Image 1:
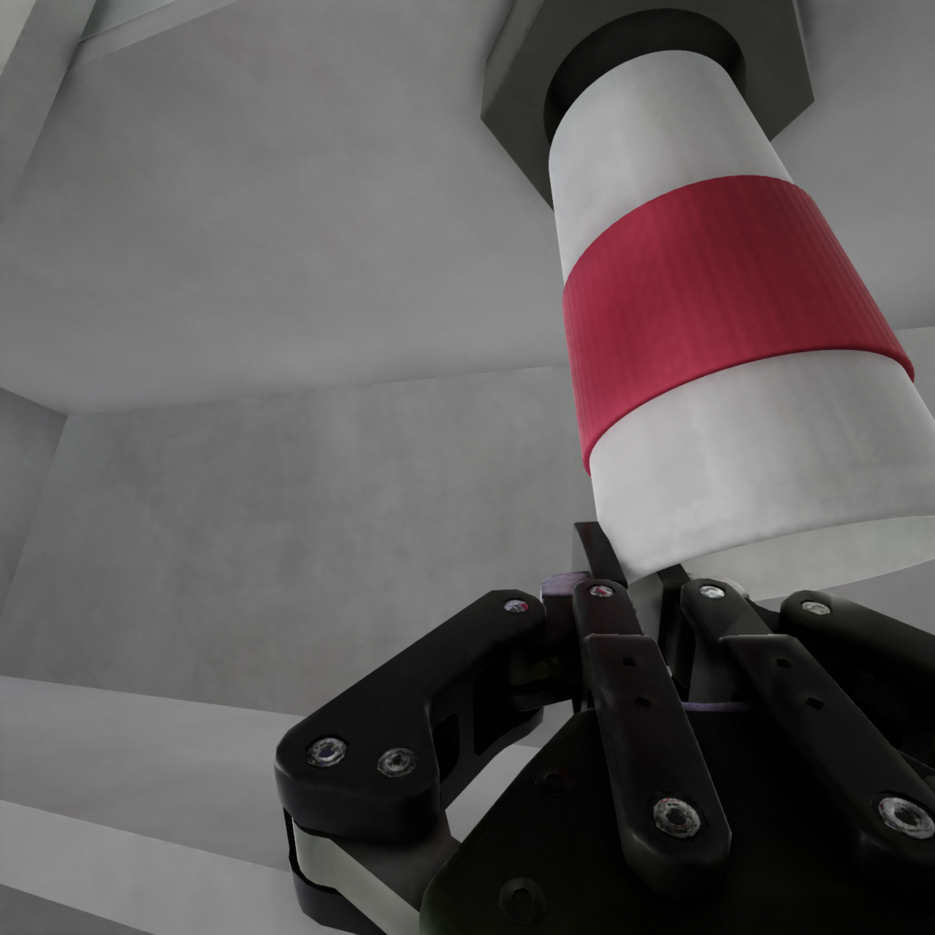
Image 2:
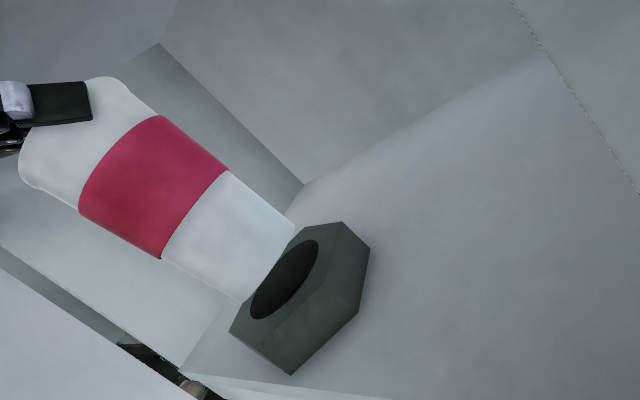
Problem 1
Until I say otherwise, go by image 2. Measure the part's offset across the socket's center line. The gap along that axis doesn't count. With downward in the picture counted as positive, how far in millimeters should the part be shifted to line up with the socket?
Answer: +1 mm

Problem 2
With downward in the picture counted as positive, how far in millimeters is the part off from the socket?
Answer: -1 mm

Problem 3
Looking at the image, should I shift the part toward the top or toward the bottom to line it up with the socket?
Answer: Shift it toward the bottom of the image.

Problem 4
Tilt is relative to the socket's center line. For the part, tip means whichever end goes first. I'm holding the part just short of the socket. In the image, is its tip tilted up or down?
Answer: Up

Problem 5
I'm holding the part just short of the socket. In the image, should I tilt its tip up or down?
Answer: Down

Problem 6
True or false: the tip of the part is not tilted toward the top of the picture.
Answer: False

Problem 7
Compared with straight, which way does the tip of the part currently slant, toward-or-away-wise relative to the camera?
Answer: Toward the camera

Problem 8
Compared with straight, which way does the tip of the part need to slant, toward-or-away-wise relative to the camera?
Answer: Away from the camera

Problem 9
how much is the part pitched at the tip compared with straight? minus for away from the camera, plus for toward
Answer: +10°
